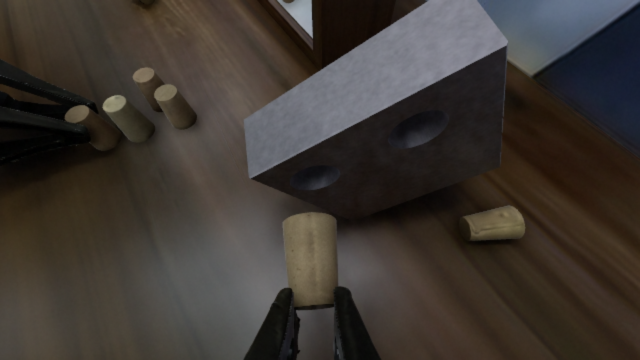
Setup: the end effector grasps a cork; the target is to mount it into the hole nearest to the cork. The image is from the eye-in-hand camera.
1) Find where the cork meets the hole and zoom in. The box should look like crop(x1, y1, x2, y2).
crop(180, 100, 440, 360)
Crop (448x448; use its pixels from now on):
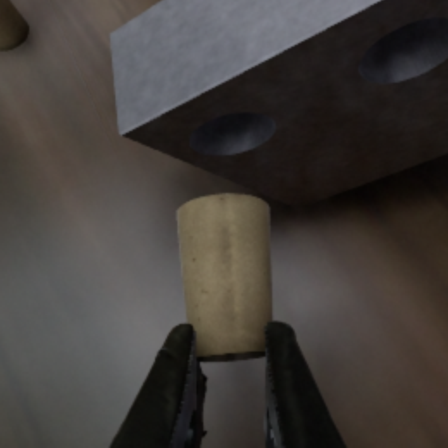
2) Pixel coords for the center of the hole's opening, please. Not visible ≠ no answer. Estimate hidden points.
(232, 135)
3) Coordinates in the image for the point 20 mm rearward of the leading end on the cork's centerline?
(228, 302)
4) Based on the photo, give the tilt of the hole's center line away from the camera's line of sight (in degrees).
63 degrees
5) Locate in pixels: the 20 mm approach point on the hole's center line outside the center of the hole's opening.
(248, 211)
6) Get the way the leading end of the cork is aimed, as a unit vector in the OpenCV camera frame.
[-0.08, -0.86, 0.50]
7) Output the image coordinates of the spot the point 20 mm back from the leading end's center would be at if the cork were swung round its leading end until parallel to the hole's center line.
(240, 301)
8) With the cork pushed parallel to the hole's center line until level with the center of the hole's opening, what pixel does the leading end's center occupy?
(209, 136)
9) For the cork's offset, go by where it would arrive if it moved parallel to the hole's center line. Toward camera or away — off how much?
2.0 mm toward the camera.
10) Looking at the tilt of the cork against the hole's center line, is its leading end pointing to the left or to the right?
right
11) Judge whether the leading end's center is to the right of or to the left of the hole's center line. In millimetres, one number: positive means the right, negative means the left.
-5.8
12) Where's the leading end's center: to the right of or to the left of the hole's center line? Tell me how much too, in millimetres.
left, 5.8 mm
